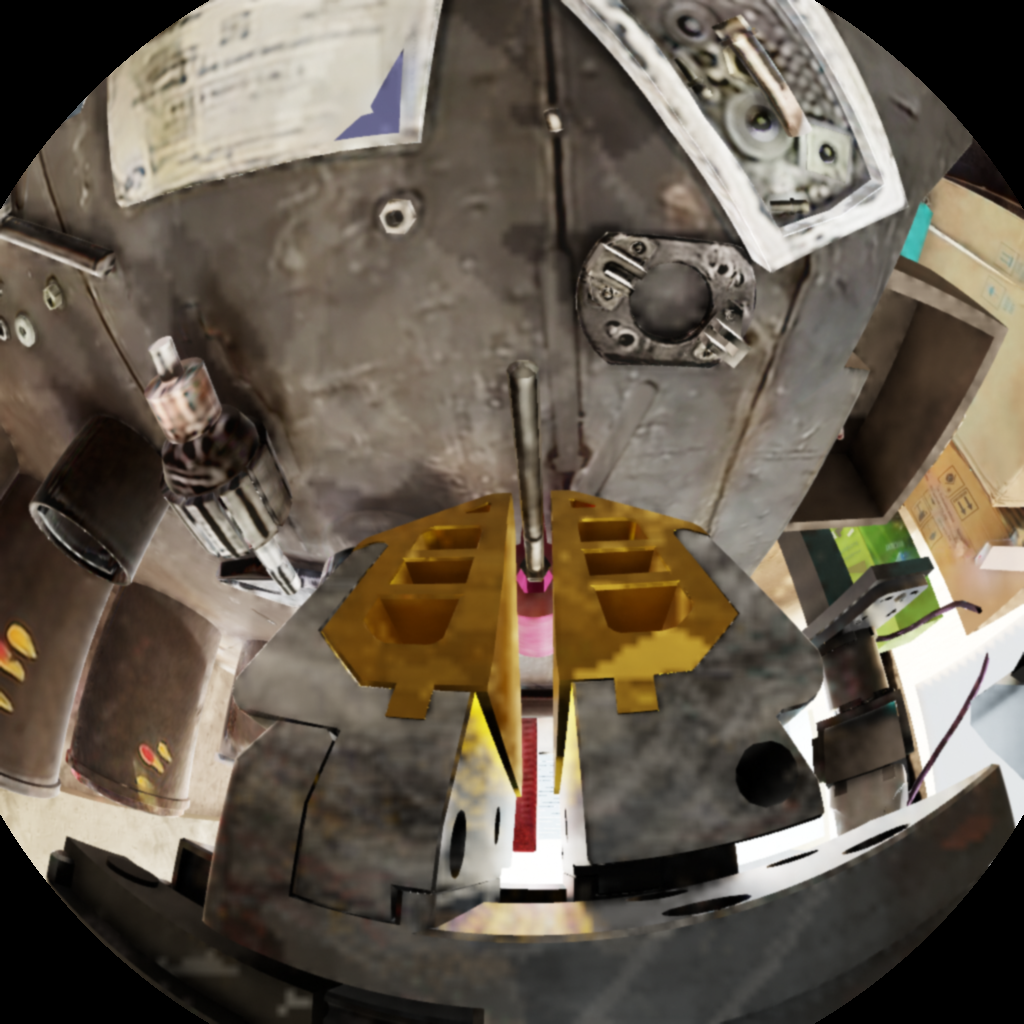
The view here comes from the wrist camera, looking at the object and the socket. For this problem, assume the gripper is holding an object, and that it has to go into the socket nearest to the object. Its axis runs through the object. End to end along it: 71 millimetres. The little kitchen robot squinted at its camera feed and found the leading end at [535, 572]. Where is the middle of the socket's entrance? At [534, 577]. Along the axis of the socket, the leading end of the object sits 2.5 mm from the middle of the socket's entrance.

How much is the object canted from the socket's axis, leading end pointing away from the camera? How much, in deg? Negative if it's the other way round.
5
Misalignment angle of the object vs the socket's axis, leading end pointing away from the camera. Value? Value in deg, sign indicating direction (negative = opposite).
5
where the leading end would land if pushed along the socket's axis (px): [535, 576]
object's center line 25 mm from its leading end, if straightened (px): [532, 518]
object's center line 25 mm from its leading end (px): [532, 526]
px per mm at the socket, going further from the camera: 3.0
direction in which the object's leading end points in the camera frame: [0.08, 0.56, 0.83]
